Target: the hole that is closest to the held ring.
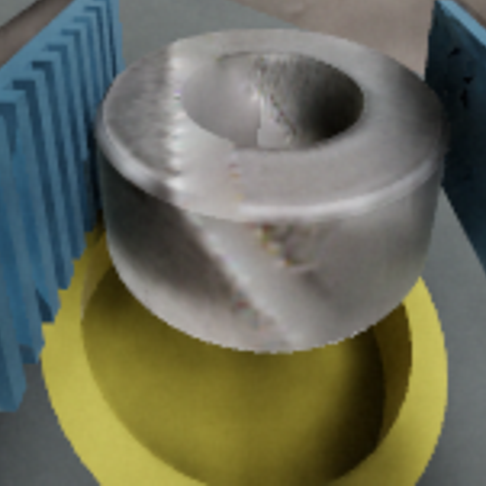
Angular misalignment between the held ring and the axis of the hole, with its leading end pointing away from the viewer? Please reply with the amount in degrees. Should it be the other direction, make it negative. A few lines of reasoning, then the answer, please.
Leading end at (267, 206)
10 mm back along its center line: (269, 145)
If it were straight, that would be at (284, 150)
The difference has a component of 1.2 px away from the viewer
At about 4.85 px/mm, that's 1.2 / 4.85 = 0.2 mm
Its tail end leans asin(0.2 / 10) = 1° that way, so its leading end points toward the viewer
So: -1
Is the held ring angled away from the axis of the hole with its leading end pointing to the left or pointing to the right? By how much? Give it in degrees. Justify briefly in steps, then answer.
Leading end at (267, 206)
10 mm back along its center line: (269, 145)
If it were straight, that would be at (284, 150)
The difference has a component of 16.0 px to the left
At about 7.7 px/mm, that's 16.0 / 7.7 = 2.1 mm
Its tail end leans asin(2.1 / 10) = 12° that way, so its leading end points to the right
So: right, 12°
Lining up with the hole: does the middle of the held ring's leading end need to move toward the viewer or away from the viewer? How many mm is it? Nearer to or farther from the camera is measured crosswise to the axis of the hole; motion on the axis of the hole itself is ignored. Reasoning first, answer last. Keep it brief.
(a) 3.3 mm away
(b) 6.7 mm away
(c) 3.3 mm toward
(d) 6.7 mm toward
Leading end at (267, 206), hole at (252, 288)
Gap along the axis ≈ 8.2 mm
Pushed straight in, it lands at (255, 246)
Its miss has a component of 40.3 px away from the viewer
Scale that way ≈ 6.02 px/mm
Offset = 40.3 / 6.02 = 6.7 mm
So: d
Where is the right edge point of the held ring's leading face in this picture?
(429, 236)
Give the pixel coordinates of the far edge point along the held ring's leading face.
(295, 123)
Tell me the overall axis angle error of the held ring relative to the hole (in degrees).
12°
